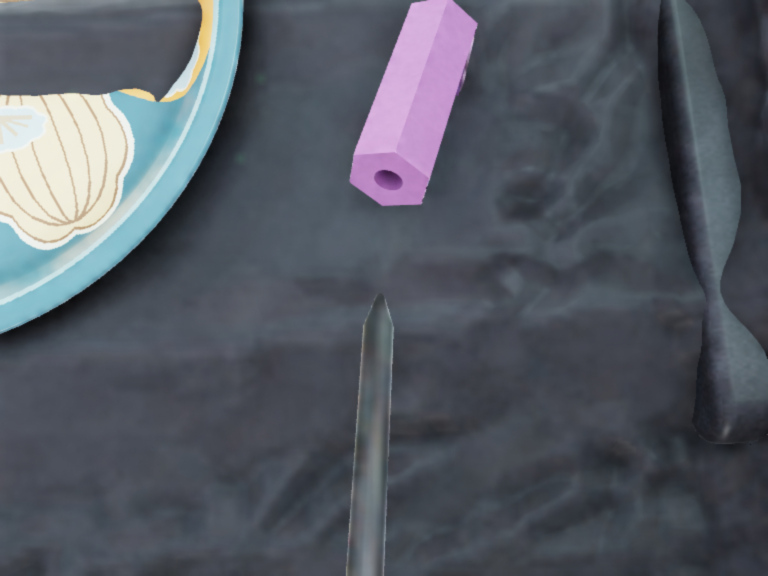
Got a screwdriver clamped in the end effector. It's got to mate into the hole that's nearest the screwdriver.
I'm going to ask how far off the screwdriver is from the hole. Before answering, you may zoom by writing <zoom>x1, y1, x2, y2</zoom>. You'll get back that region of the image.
<zoom>200, 60, 600, 460</zoom>
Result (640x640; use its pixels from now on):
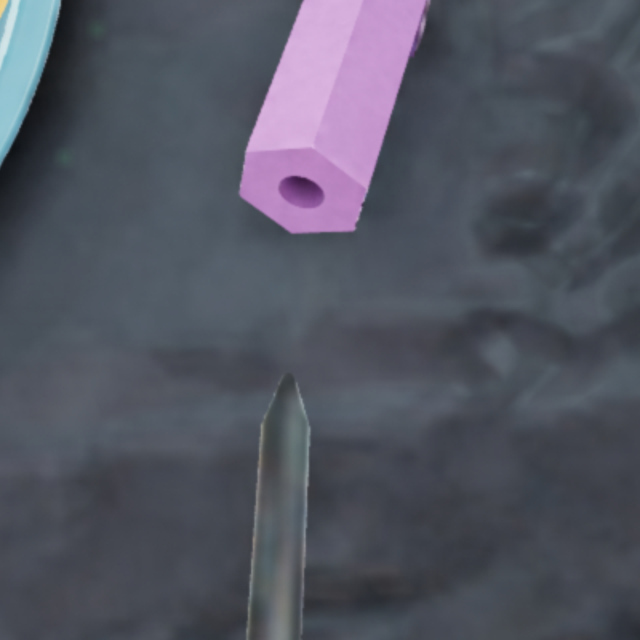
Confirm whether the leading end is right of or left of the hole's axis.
Right
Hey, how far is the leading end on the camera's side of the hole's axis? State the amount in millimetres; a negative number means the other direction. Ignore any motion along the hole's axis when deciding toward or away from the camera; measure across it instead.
4
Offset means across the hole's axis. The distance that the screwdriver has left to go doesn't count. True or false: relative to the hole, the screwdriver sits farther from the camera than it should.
False
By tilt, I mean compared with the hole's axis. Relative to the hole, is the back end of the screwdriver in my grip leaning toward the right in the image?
Yes
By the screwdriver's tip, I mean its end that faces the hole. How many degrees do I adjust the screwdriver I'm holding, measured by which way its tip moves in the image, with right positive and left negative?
11.4°
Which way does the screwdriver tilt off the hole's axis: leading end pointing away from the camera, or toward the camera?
Away
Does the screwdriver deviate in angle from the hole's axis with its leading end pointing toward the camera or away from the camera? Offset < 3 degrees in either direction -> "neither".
Away
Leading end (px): [288, 376]
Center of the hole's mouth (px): [301, 192]
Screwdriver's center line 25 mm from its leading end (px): [277, 574]
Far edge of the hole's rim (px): [297, 206]
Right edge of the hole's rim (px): [324, 200]
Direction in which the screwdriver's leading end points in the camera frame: [0.04, -0.80, 0.61]
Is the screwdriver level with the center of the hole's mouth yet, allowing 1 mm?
No
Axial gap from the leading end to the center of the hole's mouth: 29 mm
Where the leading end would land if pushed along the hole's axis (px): [349, 186]
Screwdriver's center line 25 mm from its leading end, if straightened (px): [224, 577]
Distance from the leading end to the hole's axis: 7 mm
